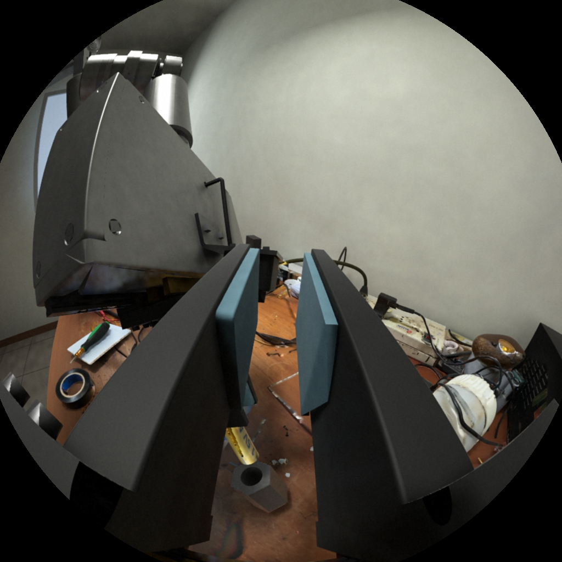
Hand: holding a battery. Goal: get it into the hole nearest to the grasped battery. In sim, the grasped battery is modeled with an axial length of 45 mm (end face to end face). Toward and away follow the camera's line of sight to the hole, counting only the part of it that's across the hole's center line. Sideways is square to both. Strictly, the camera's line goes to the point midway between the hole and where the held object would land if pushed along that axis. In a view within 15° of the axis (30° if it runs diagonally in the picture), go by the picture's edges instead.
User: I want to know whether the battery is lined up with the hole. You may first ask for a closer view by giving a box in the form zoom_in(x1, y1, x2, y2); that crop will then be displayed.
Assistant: zoom_in(210, 390, 310, 490)
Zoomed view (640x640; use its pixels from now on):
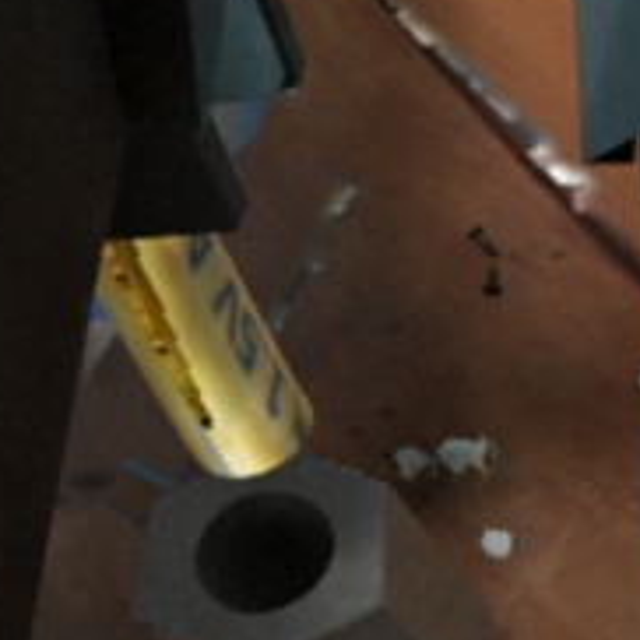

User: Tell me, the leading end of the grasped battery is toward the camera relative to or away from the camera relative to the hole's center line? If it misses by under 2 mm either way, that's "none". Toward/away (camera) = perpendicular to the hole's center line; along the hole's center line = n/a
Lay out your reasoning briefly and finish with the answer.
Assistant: Leading end at x=250, y=434, hole at x=259, y=551
Gap along the axis ≈ 28.2 mm
Pushed straight in, it lands at x=345, y=546
Its miss has a component of 44.2 px toward the camera
Scale that way ≈ 6.56 px/mm
Offset = 44.2 / 6.56 = 6.7 mm
=> toward

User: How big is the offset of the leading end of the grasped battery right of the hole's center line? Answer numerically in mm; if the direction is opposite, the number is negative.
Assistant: +8.3

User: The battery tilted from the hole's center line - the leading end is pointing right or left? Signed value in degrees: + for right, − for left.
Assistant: -6

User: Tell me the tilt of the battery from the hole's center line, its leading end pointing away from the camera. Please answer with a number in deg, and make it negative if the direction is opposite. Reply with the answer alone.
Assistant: -9

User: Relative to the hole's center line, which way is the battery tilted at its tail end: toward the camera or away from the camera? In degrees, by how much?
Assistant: away, 9 deg

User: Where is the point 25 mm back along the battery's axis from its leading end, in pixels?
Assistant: x=156, y=269

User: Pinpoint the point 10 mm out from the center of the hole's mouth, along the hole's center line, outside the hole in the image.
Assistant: x=226, y=515

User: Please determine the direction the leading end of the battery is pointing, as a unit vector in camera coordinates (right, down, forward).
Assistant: [0.31, 0.95, -0.03]
